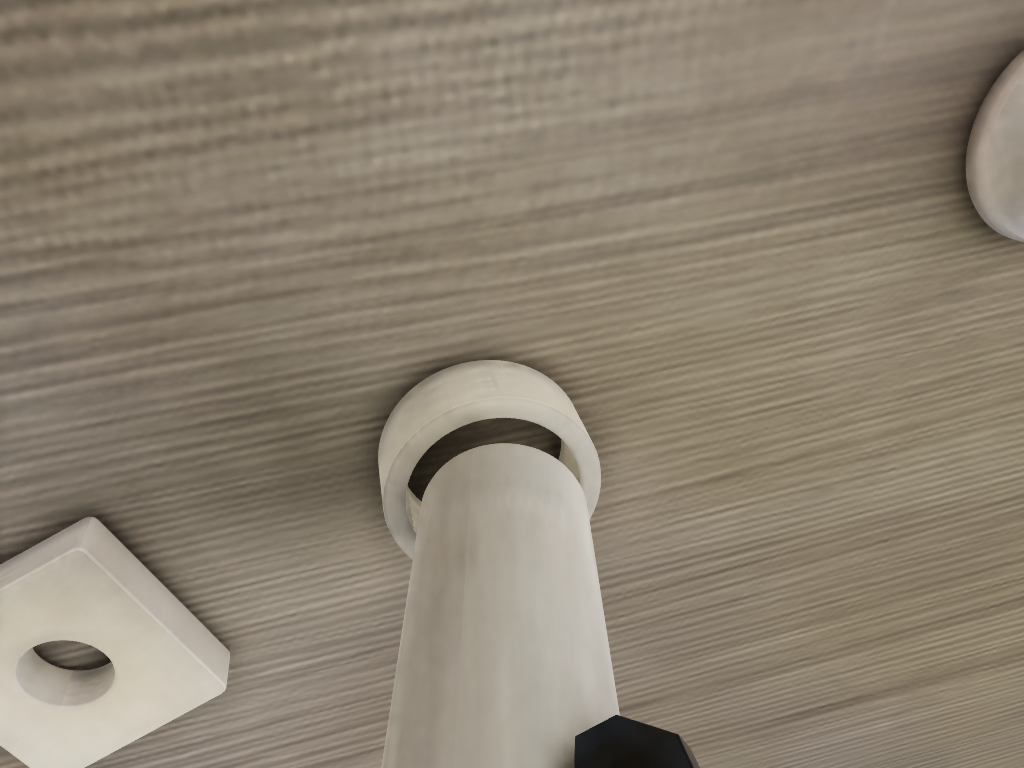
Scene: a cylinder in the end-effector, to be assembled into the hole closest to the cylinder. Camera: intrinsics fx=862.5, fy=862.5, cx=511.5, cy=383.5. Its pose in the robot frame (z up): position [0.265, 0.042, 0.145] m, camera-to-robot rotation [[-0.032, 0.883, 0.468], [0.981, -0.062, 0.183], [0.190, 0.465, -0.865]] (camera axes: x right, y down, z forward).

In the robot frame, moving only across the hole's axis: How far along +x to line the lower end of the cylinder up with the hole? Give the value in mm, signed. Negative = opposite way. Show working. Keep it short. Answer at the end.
Move right ≈ -0.7 mm, along [-0.26, 0.97, 0.00]
Move to the far side ≈ 1.4 mm, along [0.97, 0.26, 0.00]
x: -0.7 × -0.26 + 1.4 × 0.97 = 1.5 mm
Final answer: 1.5
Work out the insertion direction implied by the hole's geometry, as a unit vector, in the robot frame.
[0.00, 0.00, -1.00]
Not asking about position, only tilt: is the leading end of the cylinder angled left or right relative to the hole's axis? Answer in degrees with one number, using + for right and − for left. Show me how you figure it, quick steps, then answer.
Leading end at [504, 512]
50 mm back along its center line: [505, 741]
If it were straight, that would be at [575, 746]
The difference has a component of 65.9 px left
At about 7.98 px/mm, that's 65.9 / 7.98 = 8.3 mm
Its rear end leans asin(8.3 / 50) = 10° that way, so its leading end points right
Final answer: 10
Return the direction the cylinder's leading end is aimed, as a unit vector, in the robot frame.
[0.03, 0.18, -0.98]
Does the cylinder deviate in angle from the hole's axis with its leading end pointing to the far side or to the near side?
Far side
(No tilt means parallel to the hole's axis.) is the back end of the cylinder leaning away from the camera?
no
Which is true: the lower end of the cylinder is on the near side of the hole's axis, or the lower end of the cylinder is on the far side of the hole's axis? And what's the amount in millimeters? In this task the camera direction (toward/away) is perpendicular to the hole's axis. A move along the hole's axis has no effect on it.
Near side, 1.4 mm
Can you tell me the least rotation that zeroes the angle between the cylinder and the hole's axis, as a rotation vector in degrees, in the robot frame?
[-10, 2, 0]
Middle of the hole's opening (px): [494, 495]
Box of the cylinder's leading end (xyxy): [421, 440, 587, 578]
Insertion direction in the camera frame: [-0.19, -0.46, 0.86]
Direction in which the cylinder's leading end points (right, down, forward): [-0.01, -0.44, 0.90]
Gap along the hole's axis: 7.4 mm
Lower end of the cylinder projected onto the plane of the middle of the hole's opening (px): [496, 488]
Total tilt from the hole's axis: 11°
